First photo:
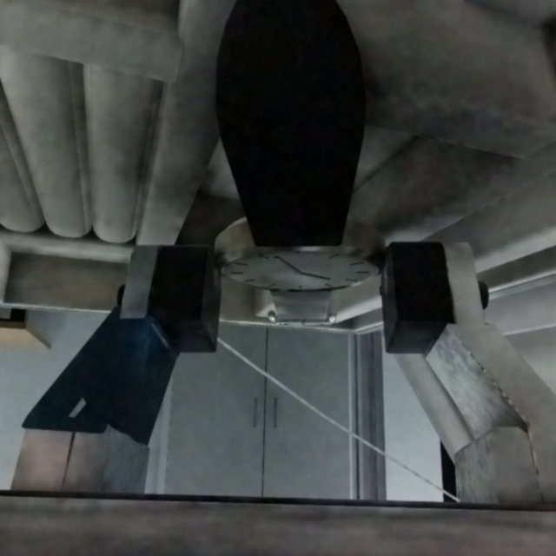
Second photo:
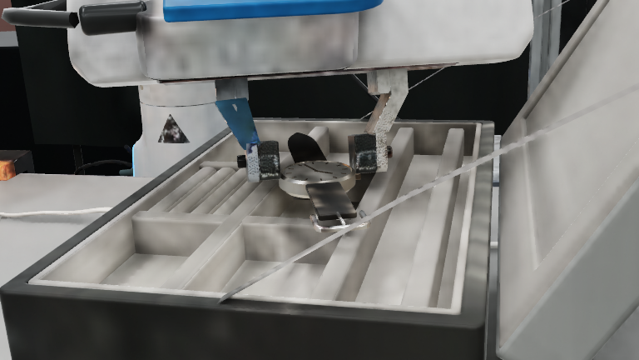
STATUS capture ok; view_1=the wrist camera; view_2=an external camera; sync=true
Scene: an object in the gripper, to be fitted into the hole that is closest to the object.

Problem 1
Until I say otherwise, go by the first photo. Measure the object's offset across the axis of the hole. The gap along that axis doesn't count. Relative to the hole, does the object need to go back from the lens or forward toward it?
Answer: Forward toward the lens, 4 mm.
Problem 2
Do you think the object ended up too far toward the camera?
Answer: No
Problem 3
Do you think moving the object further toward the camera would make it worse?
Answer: No
